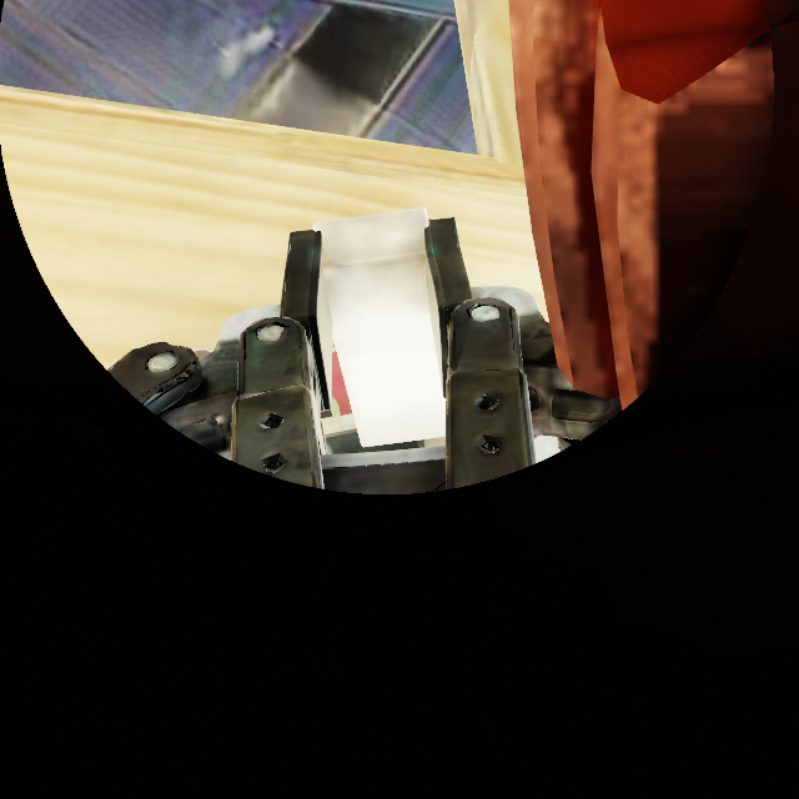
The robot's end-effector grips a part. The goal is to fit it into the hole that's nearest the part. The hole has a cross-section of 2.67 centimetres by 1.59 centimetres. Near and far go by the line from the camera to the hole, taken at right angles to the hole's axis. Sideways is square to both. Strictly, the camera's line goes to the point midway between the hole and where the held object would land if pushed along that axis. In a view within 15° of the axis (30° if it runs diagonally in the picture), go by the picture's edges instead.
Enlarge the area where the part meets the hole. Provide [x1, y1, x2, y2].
[210, 160, 630, 580]
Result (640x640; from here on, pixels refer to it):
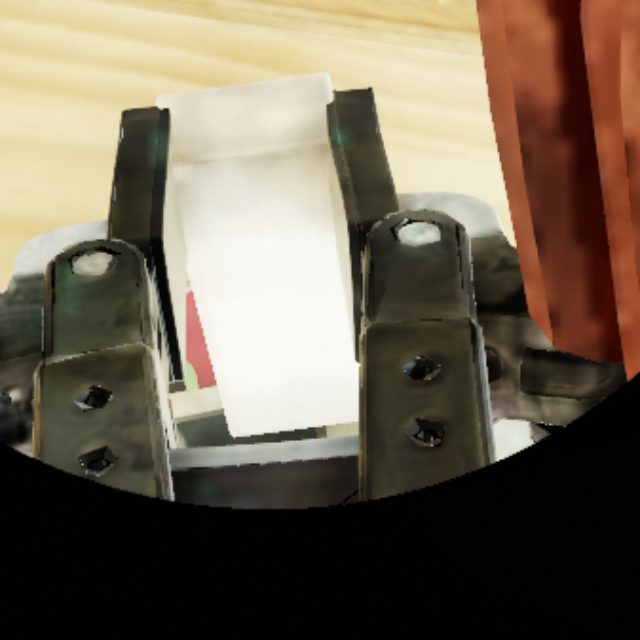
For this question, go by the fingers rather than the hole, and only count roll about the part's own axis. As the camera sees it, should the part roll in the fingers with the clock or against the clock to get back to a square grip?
with the clock
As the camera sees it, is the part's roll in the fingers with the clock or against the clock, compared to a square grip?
against the clock
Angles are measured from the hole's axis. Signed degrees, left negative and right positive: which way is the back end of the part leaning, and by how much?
+6°
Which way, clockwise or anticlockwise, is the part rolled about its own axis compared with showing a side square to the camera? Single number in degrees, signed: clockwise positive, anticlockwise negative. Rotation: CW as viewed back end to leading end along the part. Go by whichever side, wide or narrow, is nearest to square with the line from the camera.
3
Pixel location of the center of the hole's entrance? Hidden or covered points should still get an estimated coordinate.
(246, 447)
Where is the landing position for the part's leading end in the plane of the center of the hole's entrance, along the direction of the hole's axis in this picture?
(300, 412)
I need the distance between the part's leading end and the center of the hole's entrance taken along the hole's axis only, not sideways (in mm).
6.0
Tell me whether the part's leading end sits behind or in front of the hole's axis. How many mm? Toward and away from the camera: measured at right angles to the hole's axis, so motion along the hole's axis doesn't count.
1.9 mm behind
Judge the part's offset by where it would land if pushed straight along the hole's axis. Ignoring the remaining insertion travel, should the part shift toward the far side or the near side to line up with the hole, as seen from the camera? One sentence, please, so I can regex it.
It should shift toward the near side.
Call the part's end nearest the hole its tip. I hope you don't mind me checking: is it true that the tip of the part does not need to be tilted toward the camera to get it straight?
Yes
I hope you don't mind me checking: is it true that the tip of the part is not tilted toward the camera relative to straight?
No
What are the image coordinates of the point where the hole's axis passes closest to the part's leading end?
(239, 433)
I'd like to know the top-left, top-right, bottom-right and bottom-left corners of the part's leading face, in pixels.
(225, 375), (356, 358), (365, 421), (231, 439)
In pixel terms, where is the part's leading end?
(294, 398)
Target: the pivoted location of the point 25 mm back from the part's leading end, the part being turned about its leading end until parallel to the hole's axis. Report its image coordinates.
(267, 331)
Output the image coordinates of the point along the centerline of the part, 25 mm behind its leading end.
(281, 322)
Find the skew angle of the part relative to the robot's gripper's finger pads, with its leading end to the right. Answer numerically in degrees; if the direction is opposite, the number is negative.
2
